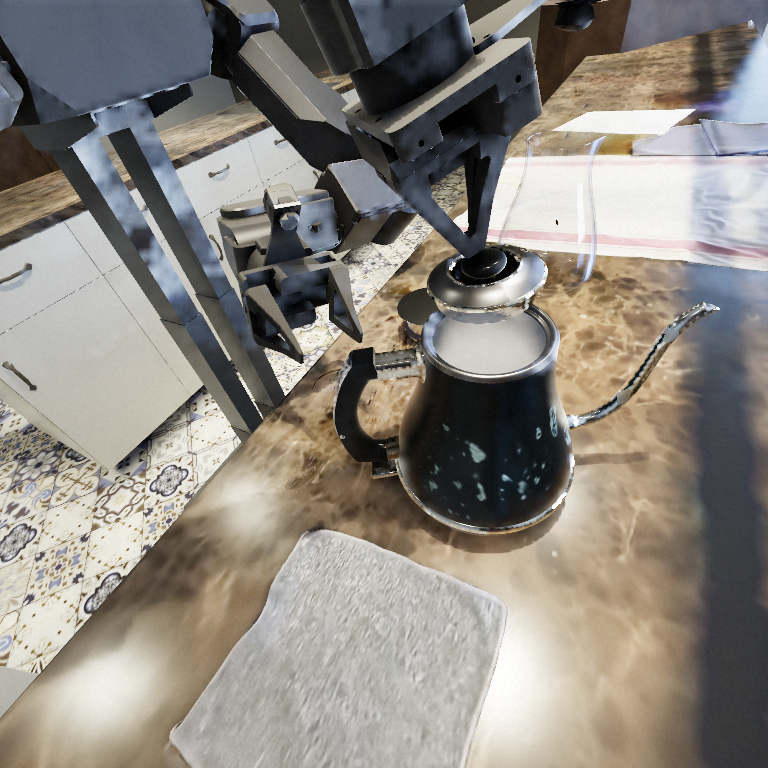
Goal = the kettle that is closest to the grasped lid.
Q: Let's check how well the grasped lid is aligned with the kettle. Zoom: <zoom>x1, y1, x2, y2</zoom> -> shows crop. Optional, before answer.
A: <zoom>380, 160, 600, 380</zoom>
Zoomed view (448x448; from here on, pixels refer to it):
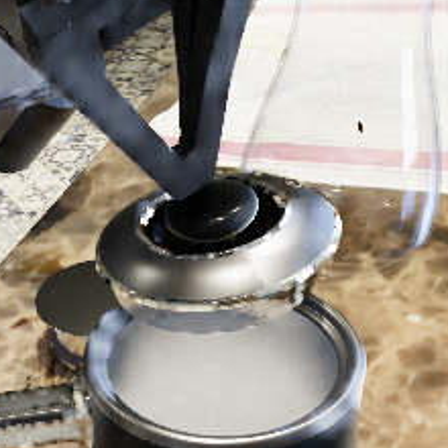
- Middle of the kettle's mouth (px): (219, 348)
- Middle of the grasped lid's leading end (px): (214, 271)
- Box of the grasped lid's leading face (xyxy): [114, 216, 323, 335]
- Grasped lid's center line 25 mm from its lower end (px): (210, 206)
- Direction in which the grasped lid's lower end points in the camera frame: [0.24, 0.68, 0.69]
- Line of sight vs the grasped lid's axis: 56°
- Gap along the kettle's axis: 13 mm
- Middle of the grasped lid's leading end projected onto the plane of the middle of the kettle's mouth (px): (213, 302)

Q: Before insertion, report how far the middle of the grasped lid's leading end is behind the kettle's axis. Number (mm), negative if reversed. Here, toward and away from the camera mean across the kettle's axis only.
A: +26

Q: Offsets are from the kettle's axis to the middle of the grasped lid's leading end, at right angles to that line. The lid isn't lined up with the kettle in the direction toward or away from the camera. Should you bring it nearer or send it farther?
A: Nearer

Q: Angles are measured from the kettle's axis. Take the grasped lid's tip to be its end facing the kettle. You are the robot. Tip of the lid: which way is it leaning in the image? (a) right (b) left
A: a

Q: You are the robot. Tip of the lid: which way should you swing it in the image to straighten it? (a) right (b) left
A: b

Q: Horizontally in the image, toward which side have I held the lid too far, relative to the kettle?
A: The left.
